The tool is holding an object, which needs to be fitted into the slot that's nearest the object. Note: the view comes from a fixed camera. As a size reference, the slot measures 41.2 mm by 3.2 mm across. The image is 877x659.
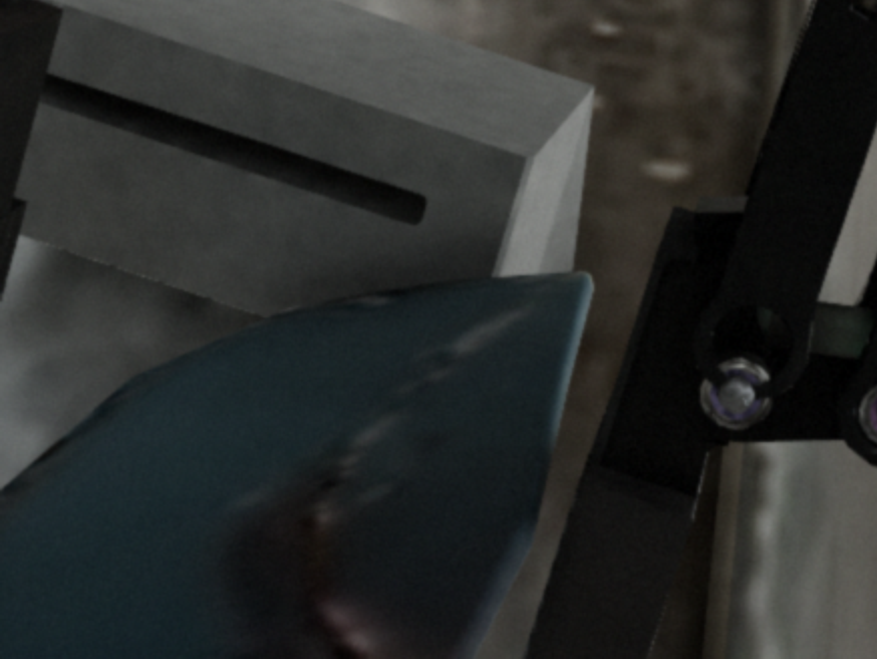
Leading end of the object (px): (408, 295)
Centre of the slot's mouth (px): (216, 144)
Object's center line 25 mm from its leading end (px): (332, 385)
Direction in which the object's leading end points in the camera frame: [0.10, -0.21, 0.97]
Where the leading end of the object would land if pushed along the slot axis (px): (411, 291)

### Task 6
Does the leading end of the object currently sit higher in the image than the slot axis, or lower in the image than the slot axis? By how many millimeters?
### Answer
13.8 mm lower

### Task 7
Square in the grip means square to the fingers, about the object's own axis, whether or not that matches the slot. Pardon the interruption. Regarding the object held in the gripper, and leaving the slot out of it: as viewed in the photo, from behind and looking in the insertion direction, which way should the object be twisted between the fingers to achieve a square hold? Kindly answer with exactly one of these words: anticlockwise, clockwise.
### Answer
clockwise

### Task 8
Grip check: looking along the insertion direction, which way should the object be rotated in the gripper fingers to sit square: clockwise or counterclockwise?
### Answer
Clockwise

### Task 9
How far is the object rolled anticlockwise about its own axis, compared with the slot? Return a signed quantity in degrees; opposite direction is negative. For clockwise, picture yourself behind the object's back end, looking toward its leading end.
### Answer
27

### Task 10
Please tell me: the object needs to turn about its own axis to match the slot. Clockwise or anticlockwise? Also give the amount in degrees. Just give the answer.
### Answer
27° clockwise

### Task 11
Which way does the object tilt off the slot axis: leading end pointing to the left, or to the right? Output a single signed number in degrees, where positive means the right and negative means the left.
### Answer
0

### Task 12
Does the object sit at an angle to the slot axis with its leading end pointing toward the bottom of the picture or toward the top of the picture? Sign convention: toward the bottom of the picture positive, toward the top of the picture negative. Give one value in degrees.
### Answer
-1

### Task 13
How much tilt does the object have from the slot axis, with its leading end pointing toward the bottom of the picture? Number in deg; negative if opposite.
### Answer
-1
